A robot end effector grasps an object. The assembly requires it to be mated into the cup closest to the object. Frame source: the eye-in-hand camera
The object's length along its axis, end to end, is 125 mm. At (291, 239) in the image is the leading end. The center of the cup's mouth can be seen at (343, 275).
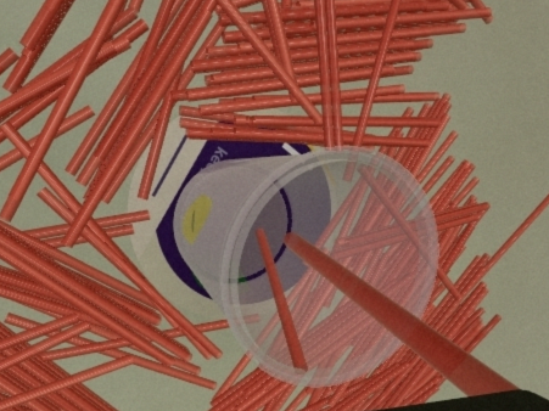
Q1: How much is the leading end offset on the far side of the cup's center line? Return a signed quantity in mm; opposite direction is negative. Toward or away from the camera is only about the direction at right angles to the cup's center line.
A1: -27.8
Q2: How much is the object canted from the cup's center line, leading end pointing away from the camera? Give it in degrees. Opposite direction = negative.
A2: 6
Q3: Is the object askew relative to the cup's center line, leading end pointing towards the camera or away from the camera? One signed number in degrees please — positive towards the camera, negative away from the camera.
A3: -6
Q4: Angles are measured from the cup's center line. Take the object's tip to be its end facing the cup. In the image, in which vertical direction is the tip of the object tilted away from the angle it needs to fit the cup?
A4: Up
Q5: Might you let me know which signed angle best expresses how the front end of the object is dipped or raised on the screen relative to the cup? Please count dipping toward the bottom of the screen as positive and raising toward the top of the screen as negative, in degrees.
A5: -5°
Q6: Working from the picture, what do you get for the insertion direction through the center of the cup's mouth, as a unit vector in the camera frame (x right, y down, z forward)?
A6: [-0.43, -0.27, 0.86]
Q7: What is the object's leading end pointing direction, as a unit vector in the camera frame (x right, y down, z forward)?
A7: [-0.30, -0.32, 0.90]
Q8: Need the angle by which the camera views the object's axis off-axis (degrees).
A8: 21 degrees
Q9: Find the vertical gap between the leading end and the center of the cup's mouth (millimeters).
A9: 2.6 mm
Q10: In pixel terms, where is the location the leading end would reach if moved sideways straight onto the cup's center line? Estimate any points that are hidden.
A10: (347, 276)
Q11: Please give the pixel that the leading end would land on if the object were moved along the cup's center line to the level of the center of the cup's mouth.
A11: (288, 238)
